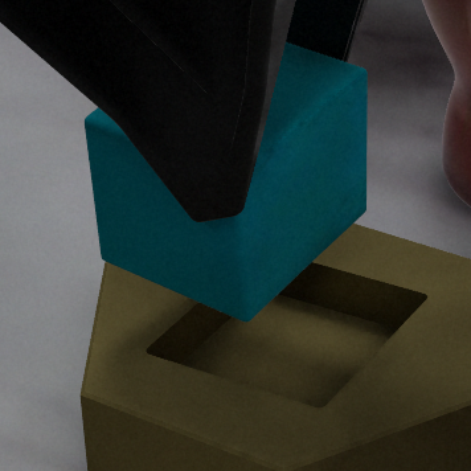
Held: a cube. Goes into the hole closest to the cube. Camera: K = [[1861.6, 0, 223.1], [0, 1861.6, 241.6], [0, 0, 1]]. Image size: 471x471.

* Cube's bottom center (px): x=235, y=236
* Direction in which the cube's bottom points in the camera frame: [0.08, 0.75, 0.66]
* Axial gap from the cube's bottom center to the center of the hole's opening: 20.1 mm
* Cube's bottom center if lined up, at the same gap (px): x=287, y=247
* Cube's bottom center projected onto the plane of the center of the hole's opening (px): x=238, y=311
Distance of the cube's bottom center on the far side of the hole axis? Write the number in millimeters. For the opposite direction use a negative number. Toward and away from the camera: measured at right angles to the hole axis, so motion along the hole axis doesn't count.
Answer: 5.0
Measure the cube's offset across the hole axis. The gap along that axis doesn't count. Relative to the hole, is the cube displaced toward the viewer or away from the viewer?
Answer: Away from the viewer
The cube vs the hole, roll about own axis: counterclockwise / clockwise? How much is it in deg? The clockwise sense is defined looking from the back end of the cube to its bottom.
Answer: 6 degrees clockwise
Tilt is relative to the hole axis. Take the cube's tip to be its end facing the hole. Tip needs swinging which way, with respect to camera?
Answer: Toward the camera.
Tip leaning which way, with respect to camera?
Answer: Away from the camera.
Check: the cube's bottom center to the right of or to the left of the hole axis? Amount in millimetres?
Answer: 11.3 mm left
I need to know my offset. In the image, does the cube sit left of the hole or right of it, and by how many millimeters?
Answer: Left of it, 11.3 mm
